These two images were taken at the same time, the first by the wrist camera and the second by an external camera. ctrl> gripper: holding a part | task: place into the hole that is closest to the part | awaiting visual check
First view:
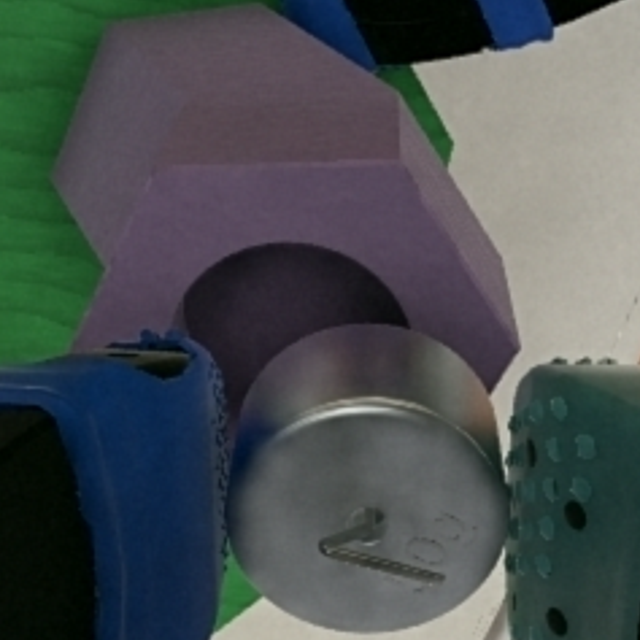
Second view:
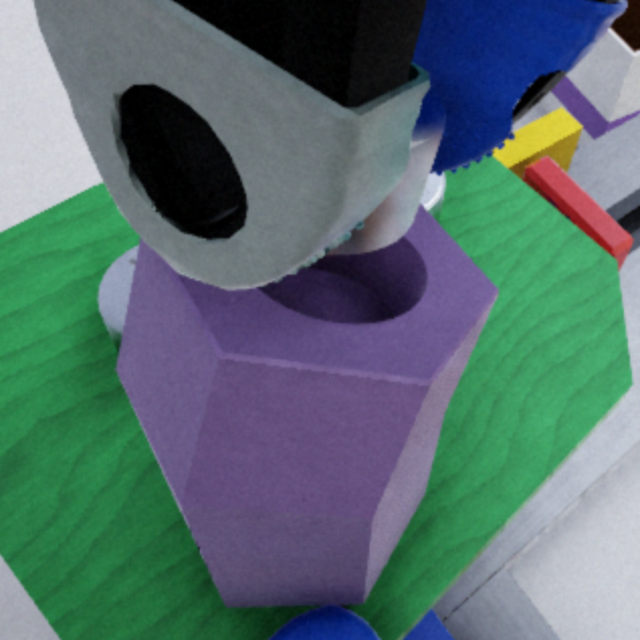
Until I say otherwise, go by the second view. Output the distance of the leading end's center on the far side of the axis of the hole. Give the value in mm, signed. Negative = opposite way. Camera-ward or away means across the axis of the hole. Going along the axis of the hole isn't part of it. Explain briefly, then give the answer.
The second view: leading end at [312, 194], hole at [336, 258]
The first view: leading end at [367, 436], hole at [291, 357]
Let g be the gap along the axis, d the offset away from the second view's camera, and s the offset to the right in the second view
s ≈ -5.2 mm
In the second view it looks 6.5 mm out along the axis: 0.8 g + 0.6 d + 0.02 s = 6.5
In the first view it looks 8.2 mm across the axis (right is positive): -0.83 d - 0.56 s = 8.2
Solving: g = 13.0 mm, d = -6.4 mm
Answer: -6.4
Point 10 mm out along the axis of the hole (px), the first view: [284, 403]
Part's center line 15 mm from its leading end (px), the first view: [367, 526]
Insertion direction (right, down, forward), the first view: [-0.01, -0.46, 0.89]
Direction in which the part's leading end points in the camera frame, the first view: [-0.02, -0.49, 0.87]
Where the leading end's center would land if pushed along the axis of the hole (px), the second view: [287, 277]
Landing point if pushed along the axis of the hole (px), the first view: [369, 375]
